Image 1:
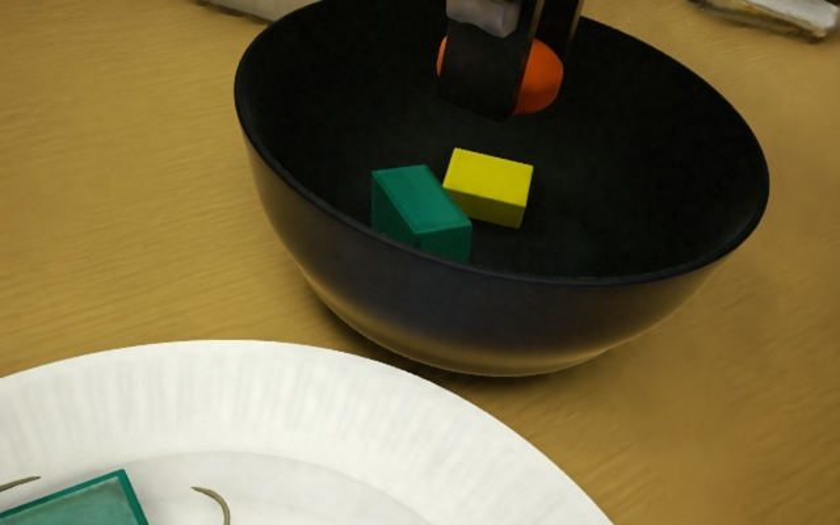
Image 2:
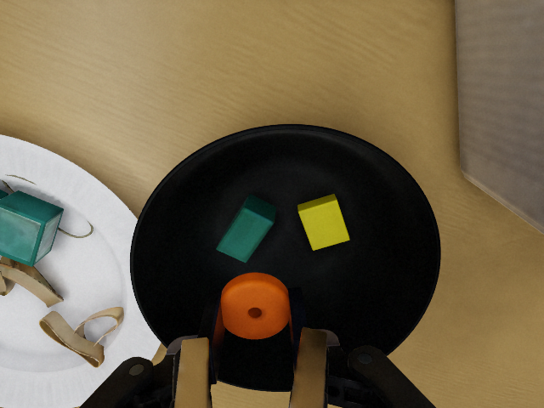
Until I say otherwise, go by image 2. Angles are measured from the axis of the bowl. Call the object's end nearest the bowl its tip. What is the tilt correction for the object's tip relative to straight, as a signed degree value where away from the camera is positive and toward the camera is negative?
+1.5°

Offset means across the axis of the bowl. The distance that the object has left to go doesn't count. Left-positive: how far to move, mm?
-18 mm
